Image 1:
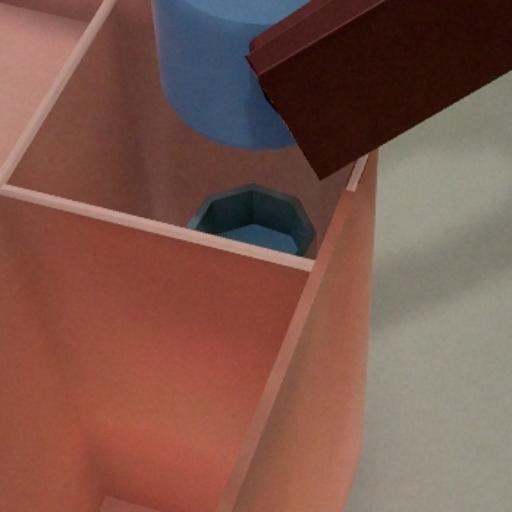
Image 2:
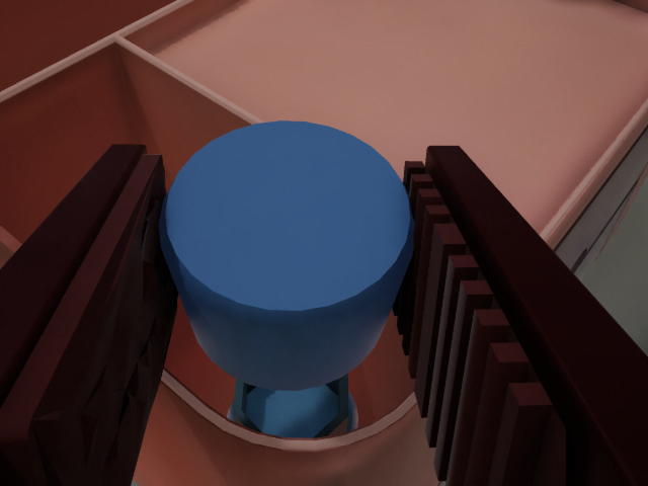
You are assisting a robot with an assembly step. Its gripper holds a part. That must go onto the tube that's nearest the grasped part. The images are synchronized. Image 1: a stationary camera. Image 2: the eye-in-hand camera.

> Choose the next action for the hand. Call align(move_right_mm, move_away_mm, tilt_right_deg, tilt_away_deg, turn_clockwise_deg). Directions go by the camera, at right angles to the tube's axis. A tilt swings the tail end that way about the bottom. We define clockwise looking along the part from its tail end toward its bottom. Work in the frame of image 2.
align(0.2, 1.8, -1, 4, 0)
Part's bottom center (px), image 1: (255, 90)
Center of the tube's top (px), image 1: (250, 231)
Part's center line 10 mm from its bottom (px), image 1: (257, 30)
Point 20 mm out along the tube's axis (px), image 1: (245, 139)
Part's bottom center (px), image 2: (288, 305)
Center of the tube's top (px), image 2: (291, 391)
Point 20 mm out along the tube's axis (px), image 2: (290, 328)
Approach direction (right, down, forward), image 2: [-0.03, 0.64, 0.77]
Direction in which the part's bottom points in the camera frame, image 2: [-0.05, 0.59, 0.81]
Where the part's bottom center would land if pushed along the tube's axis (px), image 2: (290, 401)
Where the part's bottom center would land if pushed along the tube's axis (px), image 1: (261, 228)
